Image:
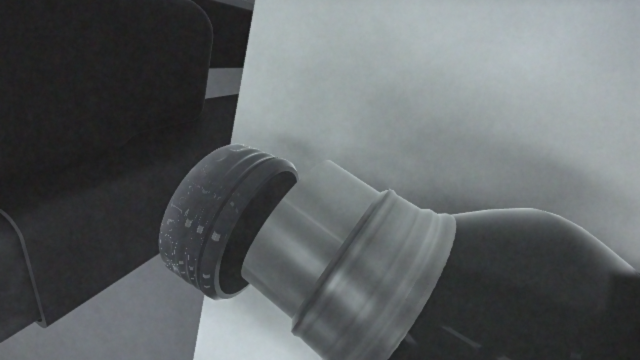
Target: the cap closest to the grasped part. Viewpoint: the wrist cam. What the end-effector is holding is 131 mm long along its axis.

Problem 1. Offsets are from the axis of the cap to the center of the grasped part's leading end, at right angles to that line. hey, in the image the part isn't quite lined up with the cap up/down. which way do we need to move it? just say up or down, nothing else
down
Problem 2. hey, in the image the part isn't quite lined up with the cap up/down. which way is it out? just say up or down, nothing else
up
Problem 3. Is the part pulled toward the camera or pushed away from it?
pulled
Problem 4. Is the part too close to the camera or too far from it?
Too close
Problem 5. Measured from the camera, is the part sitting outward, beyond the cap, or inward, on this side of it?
Inward
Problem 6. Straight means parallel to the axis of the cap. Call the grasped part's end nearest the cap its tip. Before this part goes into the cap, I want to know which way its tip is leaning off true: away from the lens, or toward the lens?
Toward the lens
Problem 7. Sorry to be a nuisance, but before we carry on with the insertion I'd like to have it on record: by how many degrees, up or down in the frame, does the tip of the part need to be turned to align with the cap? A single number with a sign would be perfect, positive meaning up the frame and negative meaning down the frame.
-10°
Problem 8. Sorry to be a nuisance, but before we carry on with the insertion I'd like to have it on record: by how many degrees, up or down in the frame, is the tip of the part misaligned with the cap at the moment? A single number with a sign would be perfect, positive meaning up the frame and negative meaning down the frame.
+10°
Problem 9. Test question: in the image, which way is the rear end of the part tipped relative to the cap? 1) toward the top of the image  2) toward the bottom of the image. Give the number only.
2
